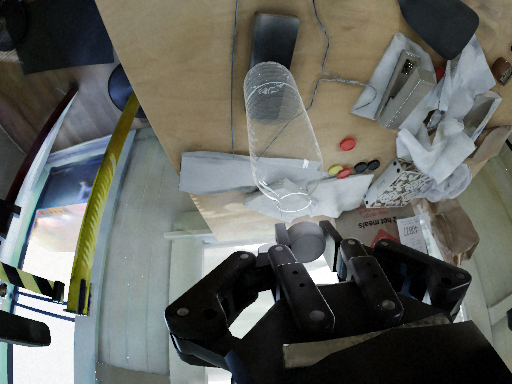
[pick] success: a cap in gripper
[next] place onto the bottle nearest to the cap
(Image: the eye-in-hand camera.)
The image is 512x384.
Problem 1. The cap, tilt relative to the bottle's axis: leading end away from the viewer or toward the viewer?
Away
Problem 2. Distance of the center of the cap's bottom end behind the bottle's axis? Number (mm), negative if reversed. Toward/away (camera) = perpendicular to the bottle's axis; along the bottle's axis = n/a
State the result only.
-7.1
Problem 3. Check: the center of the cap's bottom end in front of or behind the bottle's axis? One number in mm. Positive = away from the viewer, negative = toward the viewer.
-7.1
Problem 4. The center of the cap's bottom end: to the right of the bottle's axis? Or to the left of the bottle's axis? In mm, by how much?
Right, 1.8 mm
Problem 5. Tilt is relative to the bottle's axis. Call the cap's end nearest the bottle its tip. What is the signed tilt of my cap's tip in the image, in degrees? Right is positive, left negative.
-3°
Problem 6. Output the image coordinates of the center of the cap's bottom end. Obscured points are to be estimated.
[303, 238]
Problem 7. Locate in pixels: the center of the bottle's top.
[294, 204]
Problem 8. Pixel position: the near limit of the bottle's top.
[292, 195]
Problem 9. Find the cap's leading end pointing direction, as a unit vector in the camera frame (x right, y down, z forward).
[-0.01, -0.45, 0.89]
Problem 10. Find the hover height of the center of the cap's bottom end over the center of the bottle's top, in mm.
31.7 mm
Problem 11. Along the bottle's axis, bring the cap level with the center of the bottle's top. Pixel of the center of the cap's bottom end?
[295, 199]
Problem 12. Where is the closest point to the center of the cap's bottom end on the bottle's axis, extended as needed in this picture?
[301, 242]
